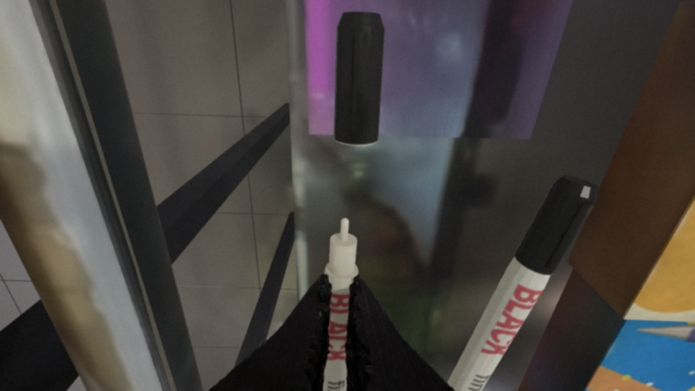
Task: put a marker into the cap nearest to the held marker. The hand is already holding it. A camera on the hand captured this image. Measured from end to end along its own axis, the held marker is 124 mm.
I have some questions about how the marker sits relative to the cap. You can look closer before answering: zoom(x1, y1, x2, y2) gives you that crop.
zoom(240, 130, 440, 330)
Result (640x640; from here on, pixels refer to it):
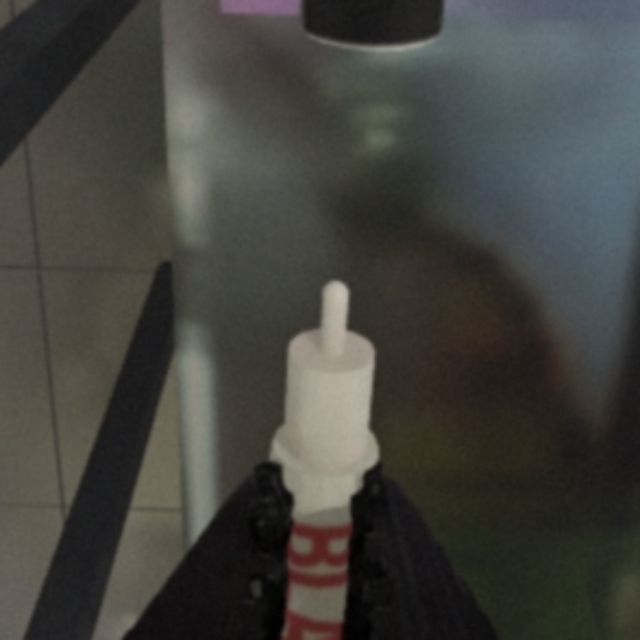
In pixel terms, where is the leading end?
[336, 282]
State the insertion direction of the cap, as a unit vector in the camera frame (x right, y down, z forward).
[0.03, -0.91, -0.42]
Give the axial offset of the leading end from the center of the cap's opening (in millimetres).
21.9 mm
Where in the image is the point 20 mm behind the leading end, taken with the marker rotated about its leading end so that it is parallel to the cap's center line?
[330, 472]
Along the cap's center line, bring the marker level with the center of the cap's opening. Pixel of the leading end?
[344, 24]
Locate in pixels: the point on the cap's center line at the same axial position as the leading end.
[359, 293]
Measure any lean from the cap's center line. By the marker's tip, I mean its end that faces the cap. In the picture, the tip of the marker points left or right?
right
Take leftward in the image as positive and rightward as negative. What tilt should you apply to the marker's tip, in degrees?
1.8°
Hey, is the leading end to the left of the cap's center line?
yes
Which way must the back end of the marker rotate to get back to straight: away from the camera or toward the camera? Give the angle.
Away from the camera, 2.0°
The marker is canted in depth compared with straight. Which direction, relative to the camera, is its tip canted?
Away from the camera
